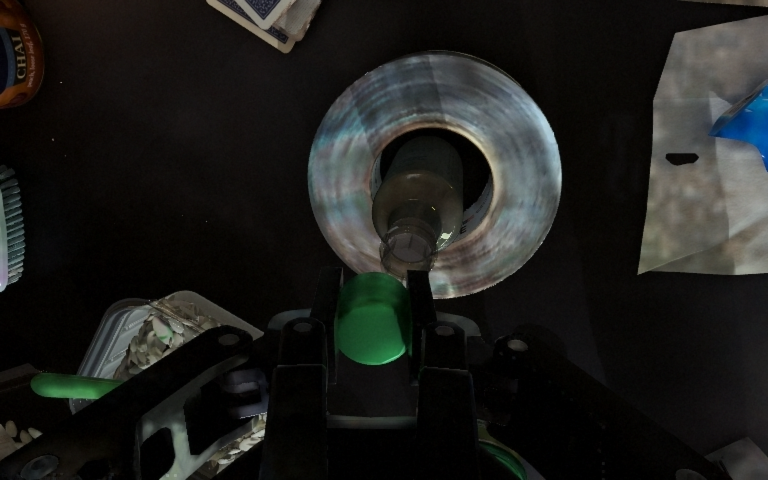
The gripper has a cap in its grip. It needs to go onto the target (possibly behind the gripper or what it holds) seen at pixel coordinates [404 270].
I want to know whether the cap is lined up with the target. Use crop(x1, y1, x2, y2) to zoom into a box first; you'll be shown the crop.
crop(310, 170, 480, 340)
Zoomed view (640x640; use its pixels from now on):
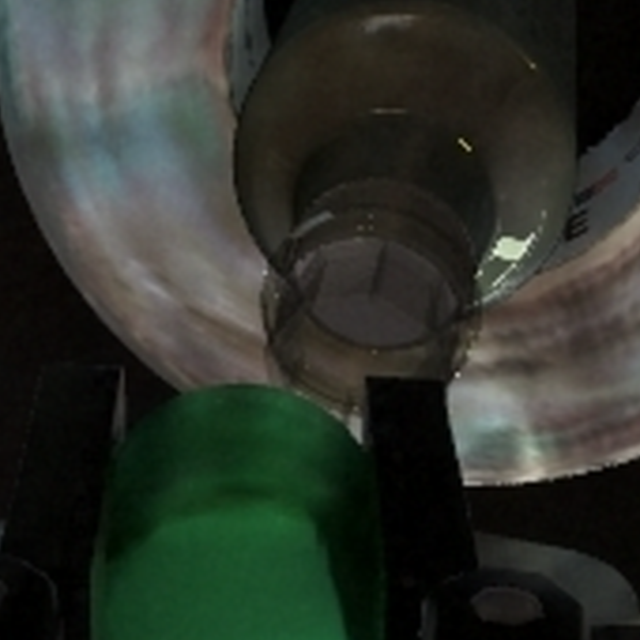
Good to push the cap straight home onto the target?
No. Tilt the cap's back end 9° left, pivoting on its leading end. Shift the cap 8 mm right. Then slide it straight on.
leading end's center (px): [240, 502]
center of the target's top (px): [355, 376]
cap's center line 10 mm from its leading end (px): [239, 562]
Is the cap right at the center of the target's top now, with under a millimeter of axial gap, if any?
no
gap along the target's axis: 34 mm
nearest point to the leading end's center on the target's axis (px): [318, 537]
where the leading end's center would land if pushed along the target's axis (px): [289, 346]
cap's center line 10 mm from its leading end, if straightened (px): [222, 558]
